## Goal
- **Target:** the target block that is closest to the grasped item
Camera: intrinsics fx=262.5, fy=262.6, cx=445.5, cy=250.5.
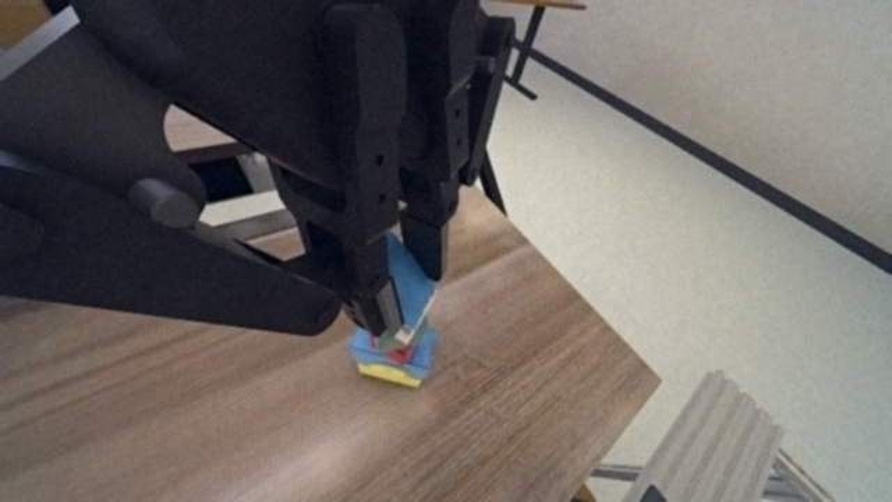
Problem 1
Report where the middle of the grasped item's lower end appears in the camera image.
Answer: (400, 295)
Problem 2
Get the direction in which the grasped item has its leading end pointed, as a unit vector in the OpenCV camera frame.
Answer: [-0.17, 0.60, 0.78]
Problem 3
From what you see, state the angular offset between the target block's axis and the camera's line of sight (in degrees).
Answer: 27
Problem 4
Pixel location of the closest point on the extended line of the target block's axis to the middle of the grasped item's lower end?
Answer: (401, 294)
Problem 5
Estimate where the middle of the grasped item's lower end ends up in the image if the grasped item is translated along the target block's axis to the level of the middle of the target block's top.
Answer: (400, 298)
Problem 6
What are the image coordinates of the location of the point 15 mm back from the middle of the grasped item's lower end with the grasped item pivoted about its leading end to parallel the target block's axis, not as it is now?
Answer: (402, 280)
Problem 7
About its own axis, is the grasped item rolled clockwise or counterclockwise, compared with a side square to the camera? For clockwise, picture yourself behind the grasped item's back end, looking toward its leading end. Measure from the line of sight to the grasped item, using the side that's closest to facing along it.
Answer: clockwise
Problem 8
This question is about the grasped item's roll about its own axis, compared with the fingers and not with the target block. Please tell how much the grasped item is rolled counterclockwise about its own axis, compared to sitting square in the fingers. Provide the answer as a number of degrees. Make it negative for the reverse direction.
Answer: 13
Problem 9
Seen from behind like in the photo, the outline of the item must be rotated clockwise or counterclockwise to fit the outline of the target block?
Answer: clockwise
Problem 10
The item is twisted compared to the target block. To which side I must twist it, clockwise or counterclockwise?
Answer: Clockwise
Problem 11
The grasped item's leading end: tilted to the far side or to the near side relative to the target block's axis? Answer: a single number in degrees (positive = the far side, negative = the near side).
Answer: 0
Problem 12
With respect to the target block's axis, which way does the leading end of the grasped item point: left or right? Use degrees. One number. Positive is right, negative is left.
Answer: 0
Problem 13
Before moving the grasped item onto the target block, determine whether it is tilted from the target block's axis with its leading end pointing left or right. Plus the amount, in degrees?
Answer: 0°
